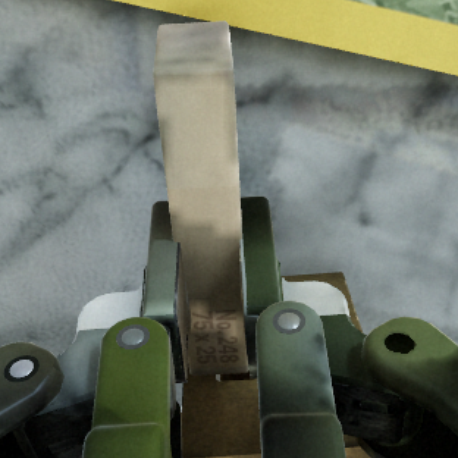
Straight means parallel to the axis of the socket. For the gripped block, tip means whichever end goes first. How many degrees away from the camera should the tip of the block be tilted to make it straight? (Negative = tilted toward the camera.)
-8°
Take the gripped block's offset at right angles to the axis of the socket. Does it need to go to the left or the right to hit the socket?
right
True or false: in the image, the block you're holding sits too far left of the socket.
True
